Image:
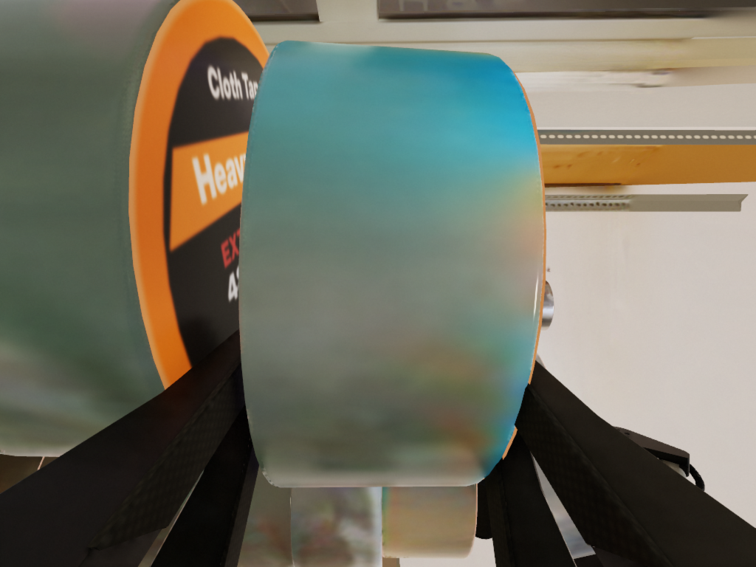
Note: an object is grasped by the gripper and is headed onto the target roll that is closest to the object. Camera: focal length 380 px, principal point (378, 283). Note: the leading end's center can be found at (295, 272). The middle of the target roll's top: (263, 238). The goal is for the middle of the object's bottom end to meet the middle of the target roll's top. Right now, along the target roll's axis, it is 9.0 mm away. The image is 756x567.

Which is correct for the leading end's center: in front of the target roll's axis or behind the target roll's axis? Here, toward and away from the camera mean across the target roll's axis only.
Behind
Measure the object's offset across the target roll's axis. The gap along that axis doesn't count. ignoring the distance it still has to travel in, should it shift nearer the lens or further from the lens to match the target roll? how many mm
nearer the lens, 4.4 mm
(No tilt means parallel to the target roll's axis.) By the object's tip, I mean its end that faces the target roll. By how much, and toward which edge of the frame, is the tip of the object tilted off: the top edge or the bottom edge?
2° toward the top edge
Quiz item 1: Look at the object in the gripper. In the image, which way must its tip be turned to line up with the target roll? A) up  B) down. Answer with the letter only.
B
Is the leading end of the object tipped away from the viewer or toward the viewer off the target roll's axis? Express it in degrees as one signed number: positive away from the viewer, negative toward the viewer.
-5
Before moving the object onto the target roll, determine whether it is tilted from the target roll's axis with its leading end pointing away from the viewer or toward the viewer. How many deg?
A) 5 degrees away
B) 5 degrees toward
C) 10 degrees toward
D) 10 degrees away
B
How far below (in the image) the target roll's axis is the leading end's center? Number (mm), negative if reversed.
10.6
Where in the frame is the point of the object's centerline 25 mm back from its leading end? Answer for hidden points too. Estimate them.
(371, 274)
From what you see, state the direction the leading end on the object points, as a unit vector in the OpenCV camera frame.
[-1.00, -0.03, -0.06]
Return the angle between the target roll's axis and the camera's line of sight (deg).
72
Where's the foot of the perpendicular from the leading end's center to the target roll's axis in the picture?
(291, 238)
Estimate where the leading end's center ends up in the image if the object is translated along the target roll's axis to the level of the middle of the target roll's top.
(268, 271)
